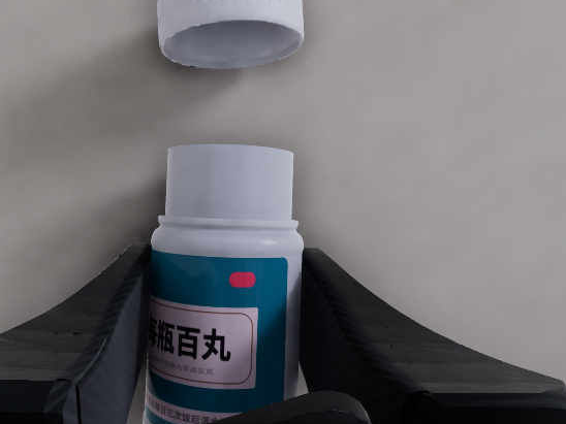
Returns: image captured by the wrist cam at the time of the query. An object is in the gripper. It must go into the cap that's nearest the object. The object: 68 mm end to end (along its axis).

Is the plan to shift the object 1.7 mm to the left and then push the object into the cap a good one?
No. That move goes the wrong way. Swing the object's back end 5 degrees to the right, pivoting on its leading end. Move the object 1.7 mm to the right. Then push it straight in.

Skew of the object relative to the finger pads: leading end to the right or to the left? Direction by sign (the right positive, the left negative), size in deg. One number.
0

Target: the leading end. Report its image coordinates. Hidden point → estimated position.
(230, 152)

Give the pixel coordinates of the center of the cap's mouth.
(231, 47)

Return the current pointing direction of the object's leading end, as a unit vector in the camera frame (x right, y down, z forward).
[0.04, -1.00, 0.04]

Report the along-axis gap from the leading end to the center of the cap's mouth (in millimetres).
26.0

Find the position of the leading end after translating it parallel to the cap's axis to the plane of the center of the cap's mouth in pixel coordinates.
(224, 48)

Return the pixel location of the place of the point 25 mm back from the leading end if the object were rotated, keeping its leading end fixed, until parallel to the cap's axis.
(236, 255)
